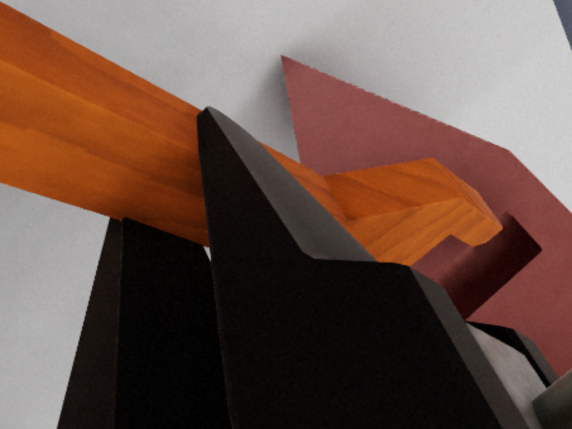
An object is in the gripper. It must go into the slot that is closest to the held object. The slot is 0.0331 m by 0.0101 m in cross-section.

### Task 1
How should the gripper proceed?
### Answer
Roll the object 5.1 deg counterclockwise, as seen from its tail end. Then slide it straight in.

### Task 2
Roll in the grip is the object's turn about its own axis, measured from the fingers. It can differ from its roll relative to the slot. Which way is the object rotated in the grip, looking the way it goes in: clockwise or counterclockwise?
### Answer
clockwise

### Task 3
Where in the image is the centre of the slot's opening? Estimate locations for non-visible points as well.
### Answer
(457, 290)

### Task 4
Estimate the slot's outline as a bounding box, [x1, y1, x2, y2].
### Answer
[378, 210, 543, 373]

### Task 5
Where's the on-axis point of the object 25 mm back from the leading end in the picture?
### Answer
(323, 231)

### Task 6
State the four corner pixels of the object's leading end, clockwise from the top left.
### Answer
(334, 306), (476, 190), (504, 228), (353, 348)

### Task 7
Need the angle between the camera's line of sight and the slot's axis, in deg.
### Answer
25.0

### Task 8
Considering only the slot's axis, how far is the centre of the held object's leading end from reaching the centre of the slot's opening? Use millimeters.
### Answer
17.9 mm

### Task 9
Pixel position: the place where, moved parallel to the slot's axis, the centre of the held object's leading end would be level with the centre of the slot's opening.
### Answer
(458, 291)

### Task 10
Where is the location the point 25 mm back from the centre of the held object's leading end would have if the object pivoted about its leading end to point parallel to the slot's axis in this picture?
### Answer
(329, 226)
